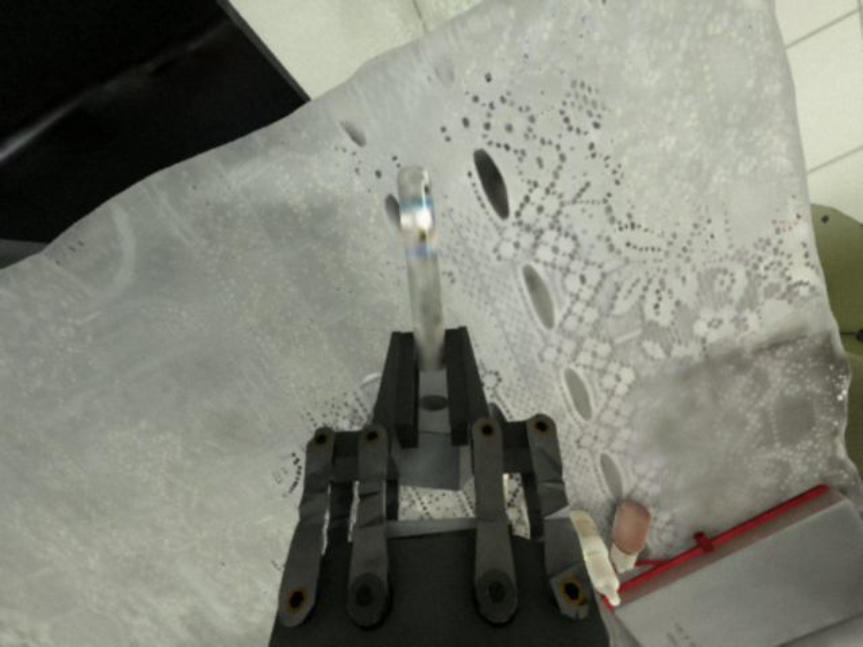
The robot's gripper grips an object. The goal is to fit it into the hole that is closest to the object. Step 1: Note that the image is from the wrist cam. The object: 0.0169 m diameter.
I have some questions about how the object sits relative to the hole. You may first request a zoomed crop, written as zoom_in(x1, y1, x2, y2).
zoom_in(350, 250, 550, 450)
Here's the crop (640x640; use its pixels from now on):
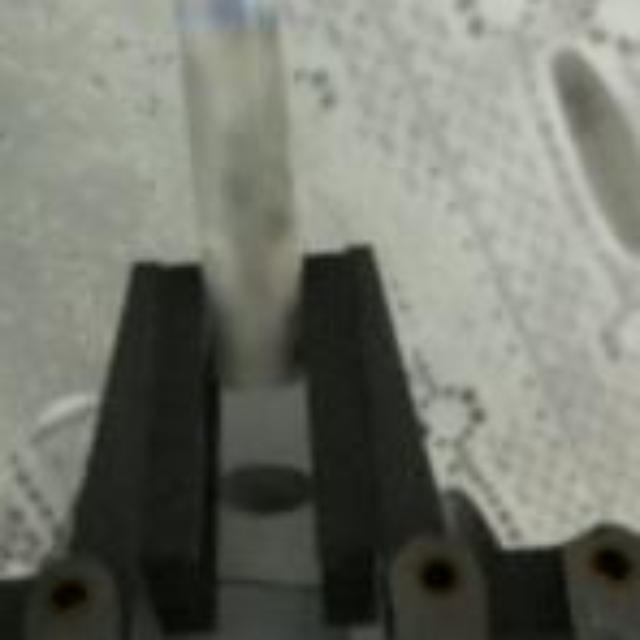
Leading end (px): (262, 370)
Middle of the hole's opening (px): (266, 487)
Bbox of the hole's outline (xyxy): [215, 463, 317, 514]
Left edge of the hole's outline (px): (215, 488)
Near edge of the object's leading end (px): (263, 394)
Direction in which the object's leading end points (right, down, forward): [0.09, 0.94, 0.33]
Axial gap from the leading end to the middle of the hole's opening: 21.9 mm
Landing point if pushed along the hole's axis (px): (264, 485)

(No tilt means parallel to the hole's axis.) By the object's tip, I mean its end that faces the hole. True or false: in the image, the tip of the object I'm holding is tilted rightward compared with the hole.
True

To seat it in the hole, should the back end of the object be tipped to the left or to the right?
right

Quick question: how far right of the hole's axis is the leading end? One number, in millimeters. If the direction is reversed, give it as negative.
-0.4

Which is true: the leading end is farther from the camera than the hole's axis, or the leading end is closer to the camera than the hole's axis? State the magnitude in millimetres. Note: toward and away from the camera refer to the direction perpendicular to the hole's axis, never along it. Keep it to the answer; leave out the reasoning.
1.0 mm farther

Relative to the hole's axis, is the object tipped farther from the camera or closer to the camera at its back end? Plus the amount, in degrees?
4° closer

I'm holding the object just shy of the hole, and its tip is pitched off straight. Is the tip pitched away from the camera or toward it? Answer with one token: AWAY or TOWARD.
AWAY
